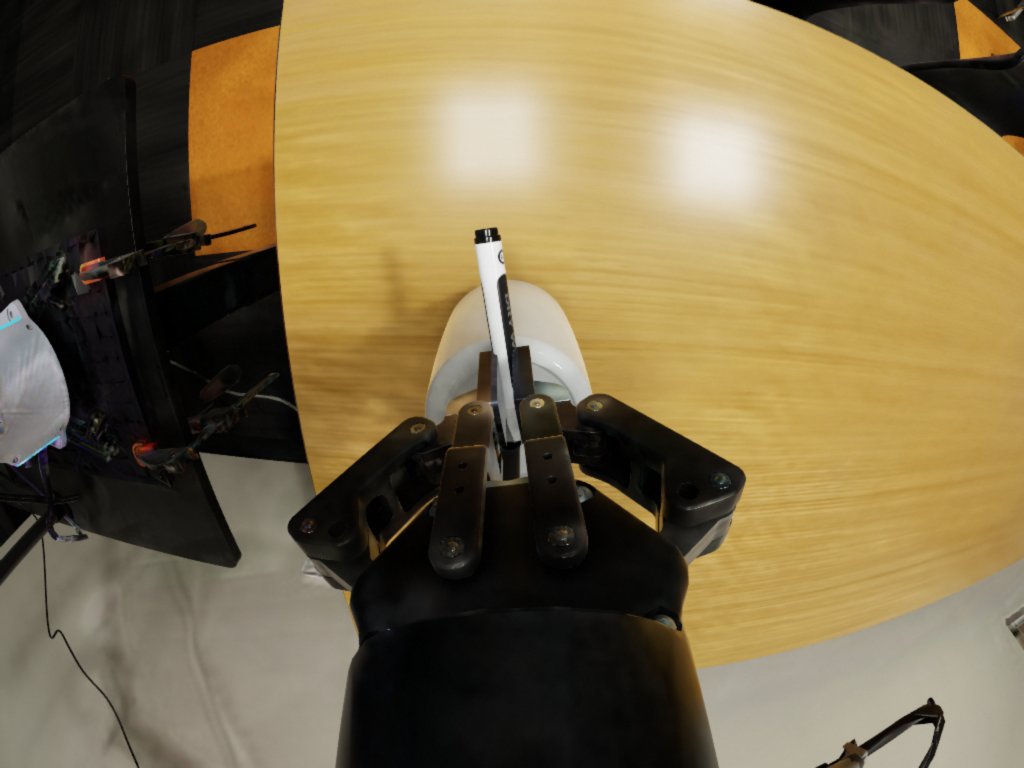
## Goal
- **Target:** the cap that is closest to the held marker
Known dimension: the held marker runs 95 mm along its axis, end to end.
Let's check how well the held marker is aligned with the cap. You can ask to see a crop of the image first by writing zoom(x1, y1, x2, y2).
zoom(480, 380, 590, 490)
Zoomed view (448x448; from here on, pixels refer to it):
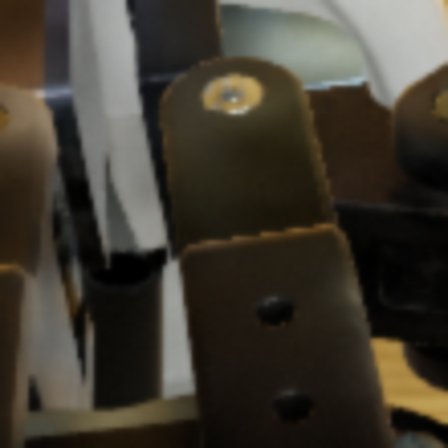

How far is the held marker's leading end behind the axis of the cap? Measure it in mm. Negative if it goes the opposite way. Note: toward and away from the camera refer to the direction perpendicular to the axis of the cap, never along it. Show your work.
Leading end at [159, 273], cap at [120, 269]
Gap along the axis ≈ 3.9 mm
Pushed straight in, it lands at [159, 303]
Its miss has a component of 34.5 px toward the viewer
Scale that way ≈ 4.71 px/mm
Offset = 34.5 / 4.71 = 7.3 mm
So: -7.3

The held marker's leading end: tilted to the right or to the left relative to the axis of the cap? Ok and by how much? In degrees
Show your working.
Leading end at [159, 273]
30 mm back along its center line: [120, 21]
If it were straight, that would be at [156, 24]
The difference has a component of 36.1 px to the left
At about 9.7 px/mm, that's 36.1 / 9.7 = 3.7 mm
Its tail end leans asin(3.7 / 30) = 7° that way, so its leading end points to the right
So: Right, 7°

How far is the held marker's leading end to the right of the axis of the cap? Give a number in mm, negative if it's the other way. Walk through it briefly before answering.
Leading end at [159, 273], cap at [120, 269]
Gap along the axis ≈ 3.9 mm
Pushed straight in, it lands at [159, 303]
Its miss has a component of 38.8 px to the right
Scale that way ≈ 8.87 px/mm
Offset = 38.8 / 8.87 = 4.4 mm
So: 4.4

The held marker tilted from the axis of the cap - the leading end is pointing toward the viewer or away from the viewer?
Toward

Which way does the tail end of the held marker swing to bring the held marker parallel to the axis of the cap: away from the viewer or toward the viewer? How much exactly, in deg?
Toward, 3°
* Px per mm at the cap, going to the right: 8.7
